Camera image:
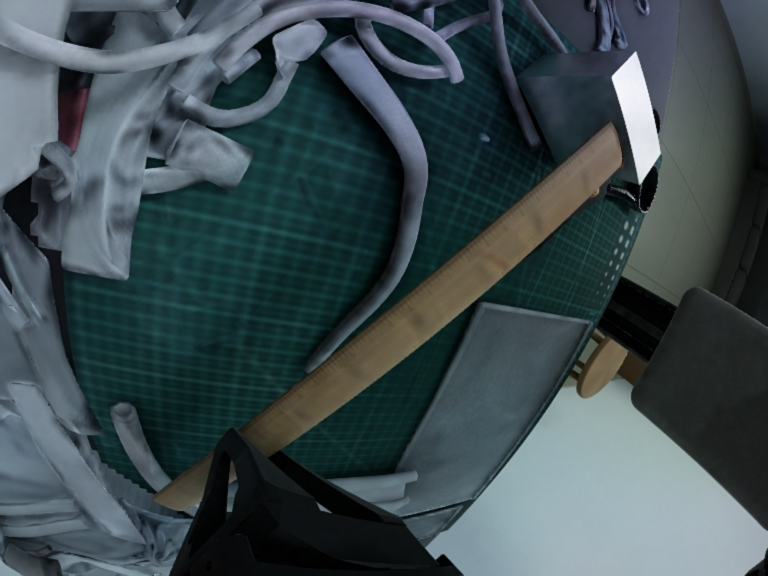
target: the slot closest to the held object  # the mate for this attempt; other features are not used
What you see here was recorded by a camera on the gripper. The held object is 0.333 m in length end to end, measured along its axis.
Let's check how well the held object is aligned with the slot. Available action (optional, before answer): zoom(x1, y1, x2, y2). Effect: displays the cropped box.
zoom(450, 20, 720, 290)
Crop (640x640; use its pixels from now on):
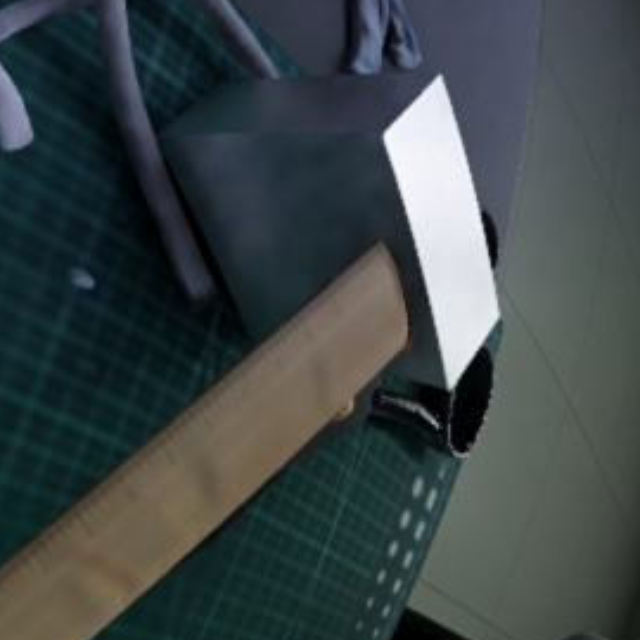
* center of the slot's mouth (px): (399, 297)
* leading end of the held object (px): (397, 294)
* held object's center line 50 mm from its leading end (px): (259, 424)
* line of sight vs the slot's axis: 47°
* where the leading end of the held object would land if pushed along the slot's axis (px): (416, 270)
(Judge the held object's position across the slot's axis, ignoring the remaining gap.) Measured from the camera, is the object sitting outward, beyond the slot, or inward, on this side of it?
Inward
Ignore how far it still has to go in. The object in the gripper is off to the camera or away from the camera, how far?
To the camera, 11.4 mm.
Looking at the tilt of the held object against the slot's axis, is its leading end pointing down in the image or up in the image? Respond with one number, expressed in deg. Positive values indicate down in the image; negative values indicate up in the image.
5
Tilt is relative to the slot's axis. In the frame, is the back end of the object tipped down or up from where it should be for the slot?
up
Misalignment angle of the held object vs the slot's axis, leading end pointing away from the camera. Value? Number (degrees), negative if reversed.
0
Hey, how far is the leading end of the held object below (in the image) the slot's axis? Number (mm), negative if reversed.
-0.8
